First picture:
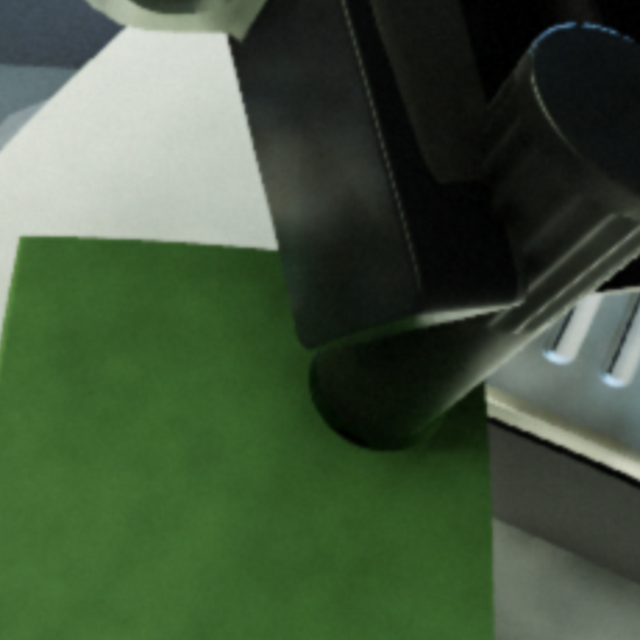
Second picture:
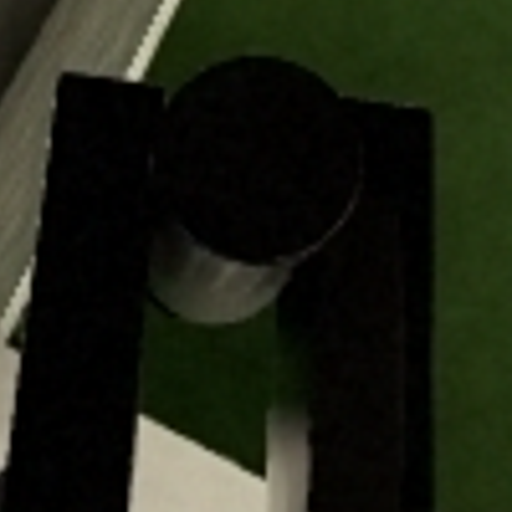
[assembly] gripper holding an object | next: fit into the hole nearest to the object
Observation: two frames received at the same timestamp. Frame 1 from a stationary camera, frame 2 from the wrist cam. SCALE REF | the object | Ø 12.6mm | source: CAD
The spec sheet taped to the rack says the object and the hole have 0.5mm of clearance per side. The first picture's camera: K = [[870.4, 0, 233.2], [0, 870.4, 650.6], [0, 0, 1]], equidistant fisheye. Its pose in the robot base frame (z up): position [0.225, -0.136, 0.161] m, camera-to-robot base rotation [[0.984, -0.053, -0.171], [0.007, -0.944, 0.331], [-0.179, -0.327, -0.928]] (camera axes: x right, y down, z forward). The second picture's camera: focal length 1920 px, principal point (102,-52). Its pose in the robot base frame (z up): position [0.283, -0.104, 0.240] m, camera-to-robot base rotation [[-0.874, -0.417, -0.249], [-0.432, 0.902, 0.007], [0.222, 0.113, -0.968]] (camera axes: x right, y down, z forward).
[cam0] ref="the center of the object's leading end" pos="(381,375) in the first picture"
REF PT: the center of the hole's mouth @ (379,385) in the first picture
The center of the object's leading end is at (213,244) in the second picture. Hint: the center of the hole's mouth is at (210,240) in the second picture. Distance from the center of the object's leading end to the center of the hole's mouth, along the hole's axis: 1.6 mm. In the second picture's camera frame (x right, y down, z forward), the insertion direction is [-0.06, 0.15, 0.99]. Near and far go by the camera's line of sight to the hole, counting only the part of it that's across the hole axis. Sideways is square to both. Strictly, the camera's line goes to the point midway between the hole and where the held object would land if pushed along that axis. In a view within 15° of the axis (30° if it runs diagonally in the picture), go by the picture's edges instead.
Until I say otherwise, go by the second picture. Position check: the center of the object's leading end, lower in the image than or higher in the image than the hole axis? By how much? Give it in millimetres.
0 mm
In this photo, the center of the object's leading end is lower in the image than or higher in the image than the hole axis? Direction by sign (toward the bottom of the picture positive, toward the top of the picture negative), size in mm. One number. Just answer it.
0
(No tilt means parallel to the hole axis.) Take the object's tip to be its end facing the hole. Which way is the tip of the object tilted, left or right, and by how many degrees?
Right, 2.9 degrees
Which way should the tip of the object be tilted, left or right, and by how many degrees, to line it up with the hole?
Left, 2.9 degrees
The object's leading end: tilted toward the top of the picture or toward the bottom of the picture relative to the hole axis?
Down
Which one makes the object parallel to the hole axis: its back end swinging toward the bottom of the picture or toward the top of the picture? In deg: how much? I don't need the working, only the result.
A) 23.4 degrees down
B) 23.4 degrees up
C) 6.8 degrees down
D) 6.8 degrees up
C
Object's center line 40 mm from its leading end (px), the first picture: (614,127)
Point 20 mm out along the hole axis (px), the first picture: (440,270)
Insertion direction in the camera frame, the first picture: [-0.08, 0.16, 0.98]
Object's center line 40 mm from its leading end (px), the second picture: (255,163)
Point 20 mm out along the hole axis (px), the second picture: (242,239)
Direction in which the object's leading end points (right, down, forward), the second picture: [-0.01, 0.27, 0.96]
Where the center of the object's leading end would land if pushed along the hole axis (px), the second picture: (211,244)
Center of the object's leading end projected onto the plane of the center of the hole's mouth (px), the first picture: (377,383)
